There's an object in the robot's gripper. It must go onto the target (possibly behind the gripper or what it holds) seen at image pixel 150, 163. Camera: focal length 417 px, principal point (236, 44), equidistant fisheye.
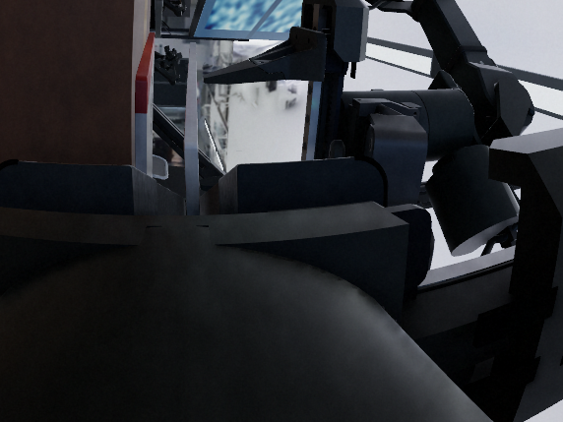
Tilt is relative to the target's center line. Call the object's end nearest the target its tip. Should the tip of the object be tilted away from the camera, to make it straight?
No

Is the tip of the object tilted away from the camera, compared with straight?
Yes

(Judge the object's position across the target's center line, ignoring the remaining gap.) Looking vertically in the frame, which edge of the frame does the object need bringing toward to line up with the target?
The top edge

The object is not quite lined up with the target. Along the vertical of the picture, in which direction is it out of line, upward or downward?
Downward

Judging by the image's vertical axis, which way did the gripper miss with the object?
Down
